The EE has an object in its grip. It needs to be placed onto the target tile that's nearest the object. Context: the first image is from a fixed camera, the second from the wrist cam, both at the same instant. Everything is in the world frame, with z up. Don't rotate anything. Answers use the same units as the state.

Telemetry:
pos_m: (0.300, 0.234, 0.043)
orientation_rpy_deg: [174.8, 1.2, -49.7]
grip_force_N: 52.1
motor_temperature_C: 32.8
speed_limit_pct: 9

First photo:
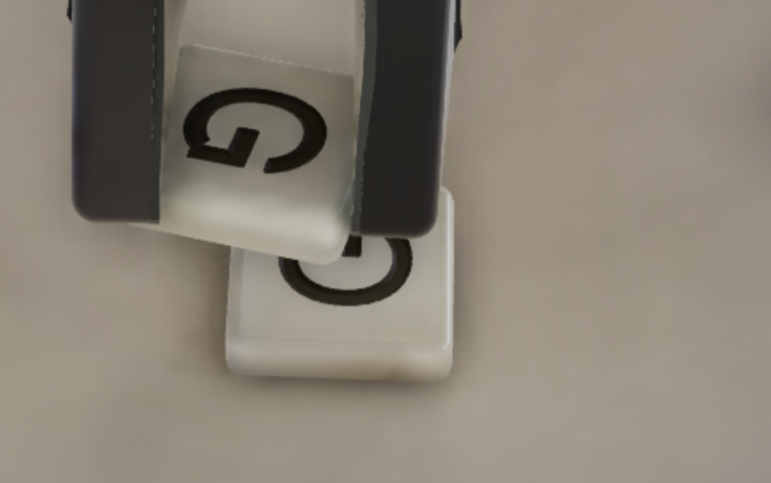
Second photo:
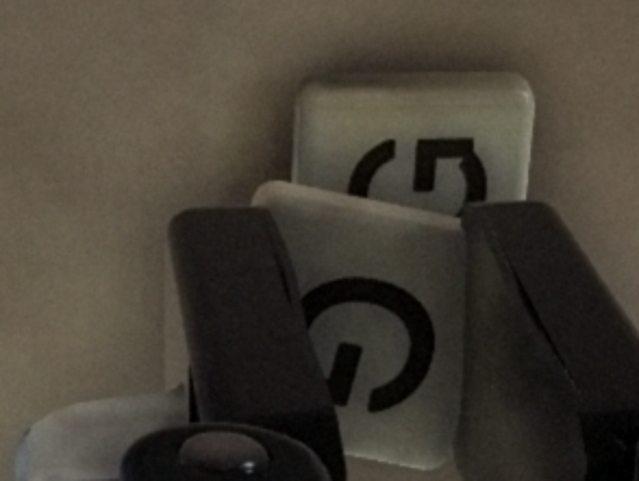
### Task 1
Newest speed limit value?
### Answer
9%

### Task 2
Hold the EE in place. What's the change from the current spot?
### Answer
(0.000, 0.000, 0.000)

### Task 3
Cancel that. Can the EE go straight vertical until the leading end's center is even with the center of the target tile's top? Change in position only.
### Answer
(0.000, 0.000, -0.015)
